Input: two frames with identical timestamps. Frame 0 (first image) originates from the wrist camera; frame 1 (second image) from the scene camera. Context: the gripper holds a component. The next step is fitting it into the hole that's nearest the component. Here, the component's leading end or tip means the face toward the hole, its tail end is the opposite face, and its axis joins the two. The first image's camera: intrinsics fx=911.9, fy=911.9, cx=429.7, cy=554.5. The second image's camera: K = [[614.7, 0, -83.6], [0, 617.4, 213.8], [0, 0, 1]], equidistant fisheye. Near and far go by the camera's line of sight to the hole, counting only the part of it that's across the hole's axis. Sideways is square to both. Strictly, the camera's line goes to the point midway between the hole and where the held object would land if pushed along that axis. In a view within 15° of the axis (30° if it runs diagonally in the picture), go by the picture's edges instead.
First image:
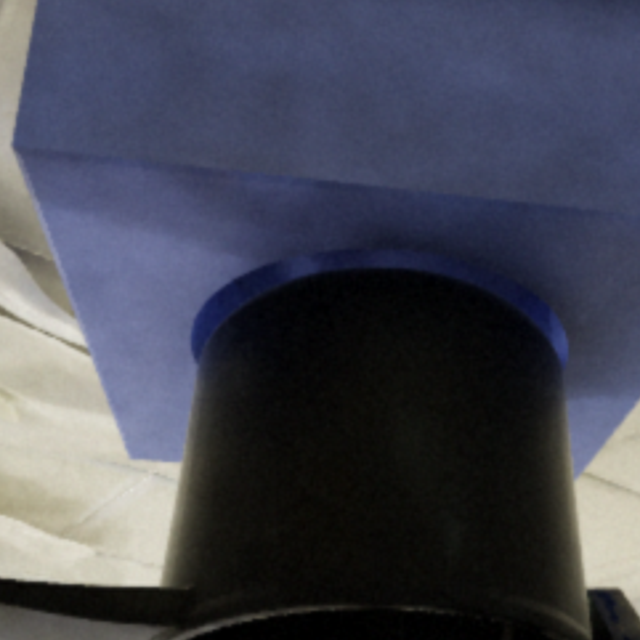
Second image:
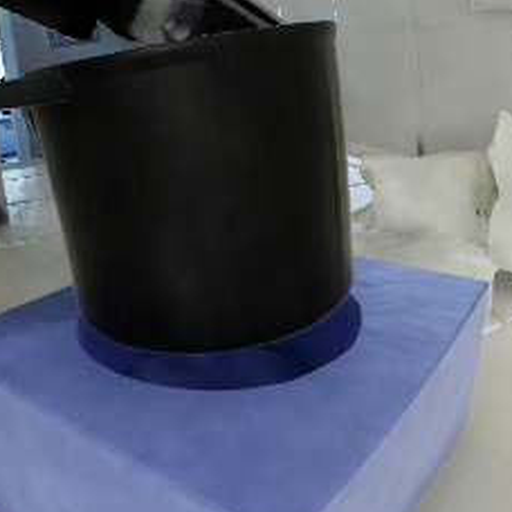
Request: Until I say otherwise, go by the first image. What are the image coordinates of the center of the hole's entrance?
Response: (381, 365)
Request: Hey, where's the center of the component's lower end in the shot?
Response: (381, 377)
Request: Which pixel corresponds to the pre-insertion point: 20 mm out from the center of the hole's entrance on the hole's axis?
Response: (379, 457)
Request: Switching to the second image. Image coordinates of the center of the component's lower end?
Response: (217, 301)
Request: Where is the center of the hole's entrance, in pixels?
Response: (220, 314)
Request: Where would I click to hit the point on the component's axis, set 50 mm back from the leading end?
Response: (189, 98)
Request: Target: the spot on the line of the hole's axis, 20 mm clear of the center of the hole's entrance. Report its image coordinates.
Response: (218, 236)
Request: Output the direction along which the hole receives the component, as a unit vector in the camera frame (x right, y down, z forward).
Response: [0.17, 0.96, 0.21]
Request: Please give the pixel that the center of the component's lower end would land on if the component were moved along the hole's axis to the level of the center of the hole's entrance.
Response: (218, 313)
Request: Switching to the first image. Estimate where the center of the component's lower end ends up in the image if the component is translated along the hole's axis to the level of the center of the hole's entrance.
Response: (382, 363)
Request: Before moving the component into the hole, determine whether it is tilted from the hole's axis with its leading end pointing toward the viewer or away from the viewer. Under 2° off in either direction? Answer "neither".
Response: away
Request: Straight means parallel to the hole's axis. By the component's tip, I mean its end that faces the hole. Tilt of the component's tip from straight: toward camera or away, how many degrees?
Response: Away, 6°
